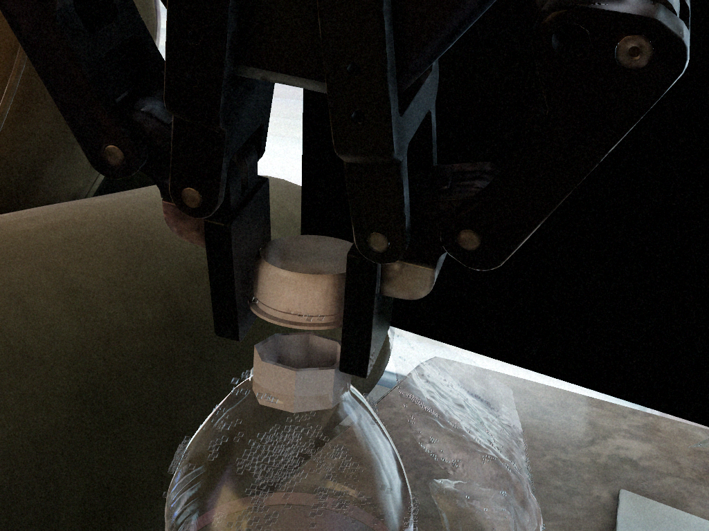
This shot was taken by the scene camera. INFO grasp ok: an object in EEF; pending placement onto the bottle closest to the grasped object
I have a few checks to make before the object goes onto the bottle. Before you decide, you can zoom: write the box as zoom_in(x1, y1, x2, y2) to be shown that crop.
zoom_in(200, 210, 430, 440)
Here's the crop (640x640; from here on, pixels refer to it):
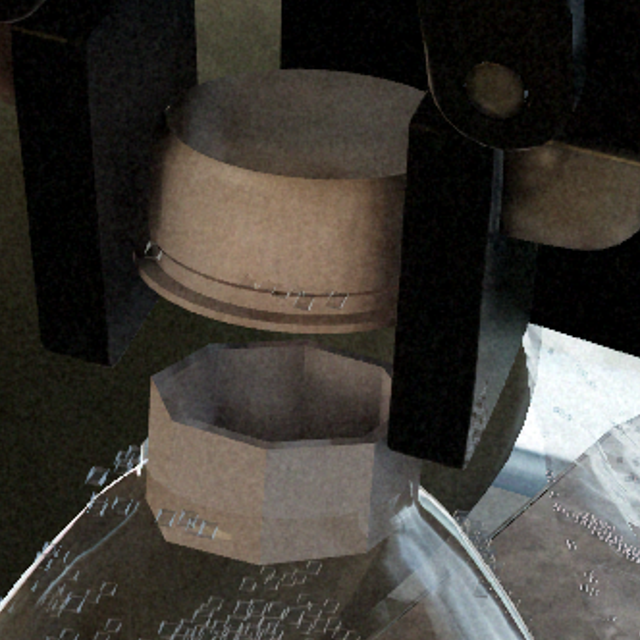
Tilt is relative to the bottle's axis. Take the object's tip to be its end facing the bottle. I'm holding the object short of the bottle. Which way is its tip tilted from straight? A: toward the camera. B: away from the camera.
B
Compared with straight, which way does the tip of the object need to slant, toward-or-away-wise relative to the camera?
Toward the camera
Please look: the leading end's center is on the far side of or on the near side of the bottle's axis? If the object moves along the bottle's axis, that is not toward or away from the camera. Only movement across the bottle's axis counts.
far side
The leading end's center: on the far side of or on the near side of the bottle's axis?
far side
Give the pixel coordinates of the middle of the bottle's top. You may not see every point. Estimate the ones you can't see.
[288, 391]
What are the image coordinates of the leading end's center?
[302, 262]
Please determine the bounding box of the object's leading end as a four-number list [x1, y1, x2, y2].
[134, 195, 469, 336]
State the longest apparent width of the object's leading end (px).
336
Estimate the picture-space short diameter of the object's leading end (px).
141
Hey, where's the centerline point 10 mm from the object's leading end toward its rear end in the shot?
[308, 160]
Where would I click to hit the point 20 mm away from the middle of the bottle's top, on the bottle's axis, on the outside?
[302, 181]
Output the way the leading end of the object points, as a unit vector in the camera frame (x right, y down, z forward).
[-0.08, 0.92, 0.38]
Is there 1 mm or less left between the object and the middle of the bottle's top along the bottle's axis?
no
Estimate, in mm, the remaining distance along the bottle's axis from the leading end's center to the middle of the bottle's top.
10.6 mm
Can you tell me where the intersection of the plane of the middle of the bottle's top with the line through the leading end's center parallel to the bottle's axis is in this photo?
[295, 369]
